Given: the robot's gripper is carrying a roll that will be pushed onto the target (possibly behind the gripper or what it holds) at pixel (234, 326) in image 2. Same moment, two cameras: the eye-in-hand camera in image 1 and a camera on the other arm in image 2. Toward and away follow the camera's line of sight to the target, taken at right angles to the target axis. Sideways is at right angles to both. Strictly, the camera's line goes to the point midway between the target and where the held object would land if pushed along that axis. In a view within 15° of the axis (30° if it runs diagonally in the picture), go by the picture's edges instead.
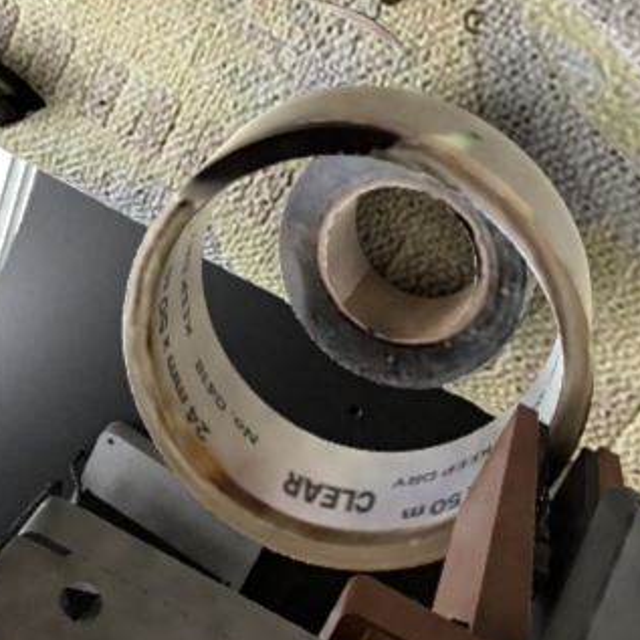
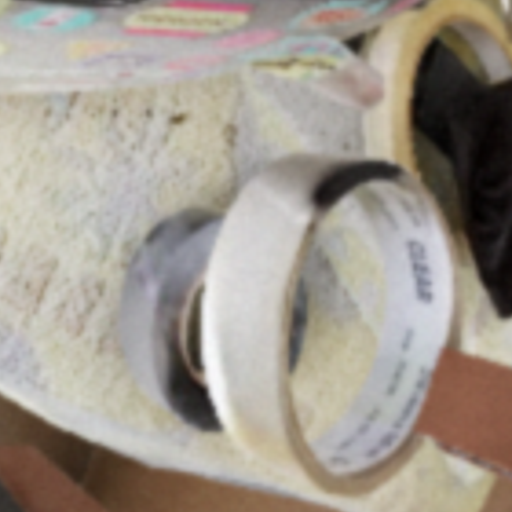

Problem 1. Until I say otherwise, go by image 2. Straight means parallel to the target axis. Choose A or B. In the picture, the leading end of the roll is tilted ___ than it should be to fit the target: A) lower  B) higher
A
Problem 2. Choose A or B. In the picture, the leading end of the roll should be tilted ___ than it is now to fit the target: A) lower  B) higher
B
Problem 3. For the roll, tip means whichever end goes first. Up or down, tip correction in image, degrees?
Up 4°
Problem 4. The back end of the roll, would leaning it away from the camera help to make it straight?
No
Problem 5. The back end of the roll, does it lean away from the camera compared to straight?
Yes
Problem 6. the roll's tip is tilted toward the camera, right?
yes
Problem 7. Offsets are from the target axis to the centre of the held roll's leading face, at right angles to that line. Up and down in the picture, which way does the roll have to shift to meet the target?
Down
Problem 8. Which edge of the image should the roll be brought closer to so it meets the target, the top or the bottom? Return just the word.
bottom
